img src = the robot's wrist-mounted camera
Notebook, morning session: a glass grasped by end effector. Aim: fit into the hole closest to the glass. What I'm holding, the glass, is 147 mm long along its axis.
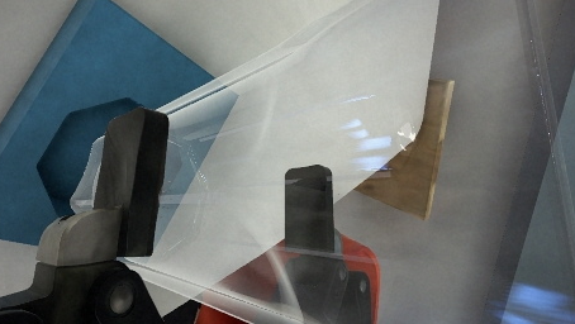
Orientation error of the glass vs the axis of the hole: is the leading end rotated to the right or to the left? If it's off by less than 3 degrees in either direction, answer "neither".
Left
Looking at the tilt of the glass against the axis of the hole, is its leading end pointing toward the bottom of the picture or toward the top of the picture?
Down
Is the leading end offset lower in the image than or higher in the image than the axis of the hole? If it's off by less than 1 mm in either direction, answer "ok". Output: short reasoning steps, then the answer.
Leading end at (150, 194), hole at (119, 165)
Gap along the axis ≈ 45.2 mm
Pushed straight in, it lands at (118, 164)
Its miss has a component of 0.7 px toward the top of the picture
Scale that way ≈ 1.64 px/mm
Offset = 0.7 / 1.64 = 0.4 mm
So: ok
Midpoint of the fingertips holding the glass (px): (244, 123)
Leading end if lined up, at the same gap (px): (150, 195)
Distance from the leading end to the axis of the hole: 0.4 mm
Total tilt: 24 degrees
